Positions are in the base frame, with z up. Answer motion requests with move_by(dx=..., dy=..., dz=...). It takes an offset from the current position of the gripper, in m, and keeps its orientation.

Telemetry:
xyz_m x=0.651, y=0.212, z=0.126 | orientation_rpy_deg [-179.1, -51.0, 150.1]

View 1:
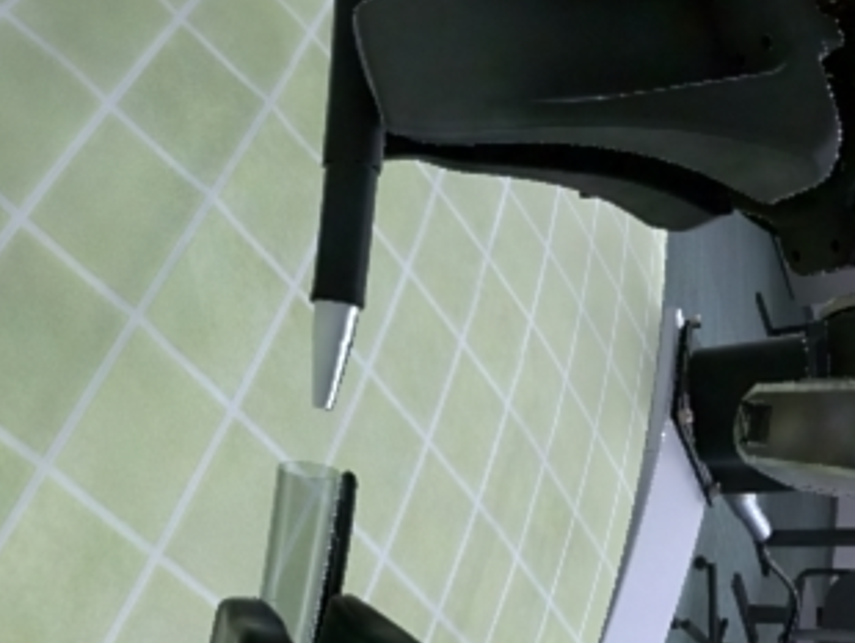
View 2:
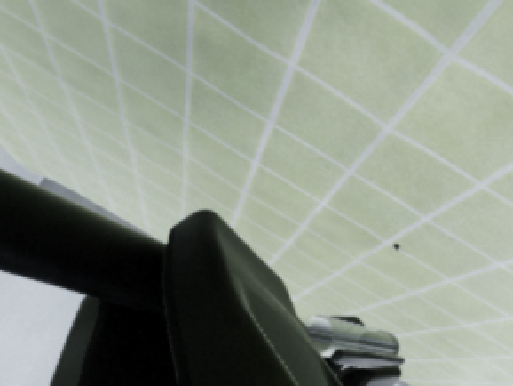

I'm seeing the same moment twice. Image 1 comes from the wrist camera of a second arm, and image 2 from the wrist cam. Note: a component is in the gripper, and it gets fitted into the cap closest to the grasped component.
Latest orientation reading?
[-179.1, -51.0, 150.1]
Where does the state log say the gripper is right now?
x=0.651, y=0.212, z=0.126
